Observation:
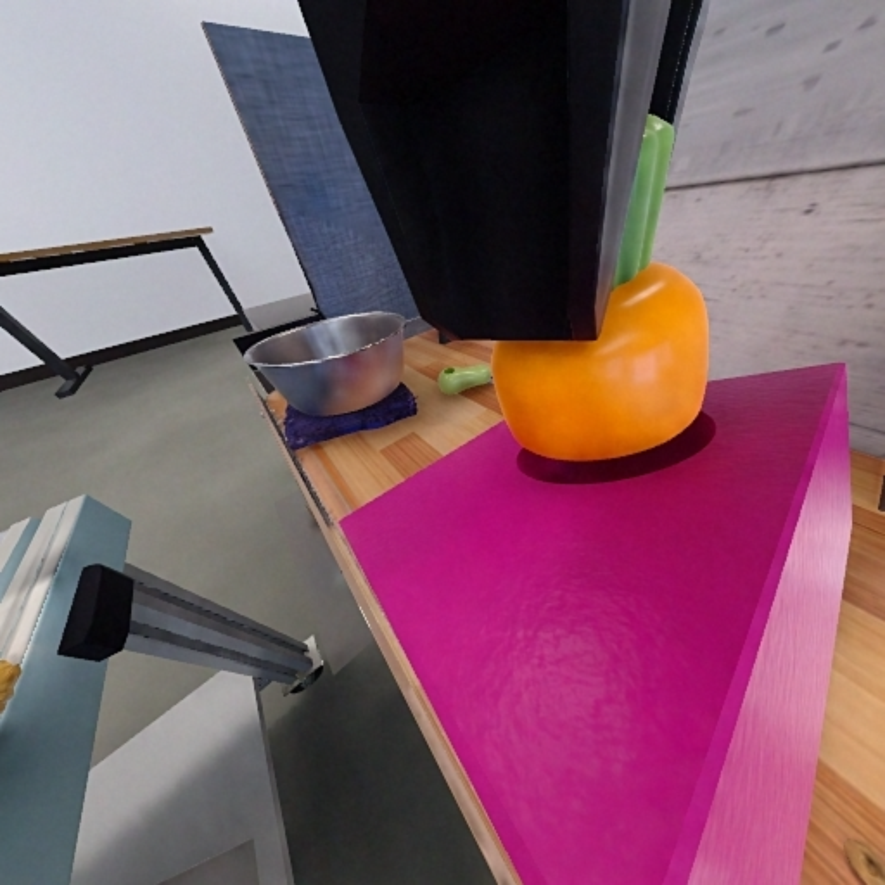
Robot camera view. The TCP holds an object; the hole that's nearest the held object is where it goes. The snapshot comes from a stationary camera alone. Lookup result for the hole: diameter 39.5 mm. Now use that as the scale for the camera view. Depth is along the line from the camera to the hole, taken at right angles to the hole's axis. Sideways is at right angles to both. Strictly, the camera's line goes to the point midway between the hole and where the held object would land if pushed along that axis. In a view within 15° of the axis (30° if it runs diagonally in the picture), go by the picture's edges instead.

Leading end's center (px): [591, 409]
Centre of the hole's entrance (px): [598, 439]
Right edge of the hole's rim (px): [711, 415]
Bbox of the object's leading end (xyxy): [511, 369, 702, 463]
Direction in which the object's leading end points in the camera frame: [0.42, 0.78, 0.46]
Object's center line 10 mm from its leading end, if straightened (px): [580, 368]
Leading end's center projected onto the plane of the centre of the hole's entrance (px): [599, 437]
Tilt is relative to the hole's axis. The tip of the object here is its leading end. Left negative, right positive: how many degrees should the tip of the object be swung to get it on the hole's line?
4°
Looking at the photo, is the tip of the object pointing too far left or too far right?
It's pointing too far left.
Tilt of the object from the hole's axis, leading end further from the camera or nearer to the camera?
Further
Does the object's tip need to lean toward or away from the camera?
It needs to lean toward the camera.
